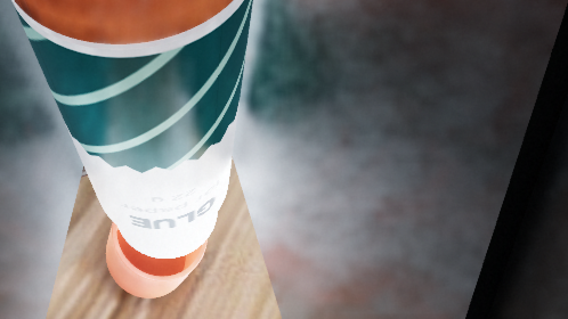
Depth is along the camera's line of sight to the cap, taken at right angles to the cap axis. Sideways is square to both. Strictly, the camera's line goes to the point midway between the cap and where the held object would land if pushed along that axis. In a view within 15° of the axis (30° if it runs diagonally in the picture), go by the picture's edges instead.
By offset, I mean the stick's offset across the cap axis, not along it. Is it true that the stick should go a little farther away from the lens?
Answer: Yes
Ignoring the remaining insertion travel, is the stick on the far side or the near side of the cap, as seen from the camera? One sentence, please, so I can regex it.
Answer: It is on the near side.
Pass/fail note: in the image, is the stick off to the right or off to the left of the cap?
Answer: Off to the left
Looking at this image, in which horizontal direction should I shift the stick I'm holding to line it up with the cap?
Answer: To the right.
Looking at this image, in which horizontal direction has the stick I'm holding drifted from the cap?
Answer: To the left.
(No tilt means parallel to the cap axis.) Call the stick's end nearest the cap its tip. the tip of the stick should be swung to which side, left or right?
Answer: left
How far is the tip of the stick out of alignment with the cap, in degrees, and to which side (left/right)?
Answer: 10.9 degrees, right
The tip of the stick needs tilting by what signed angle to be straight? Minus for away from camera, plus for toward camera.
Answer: +6.3°
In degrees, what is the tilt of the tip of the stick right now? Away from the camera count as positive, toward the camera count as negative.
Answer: +6.3°
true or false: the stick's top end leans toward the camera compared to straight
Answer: true
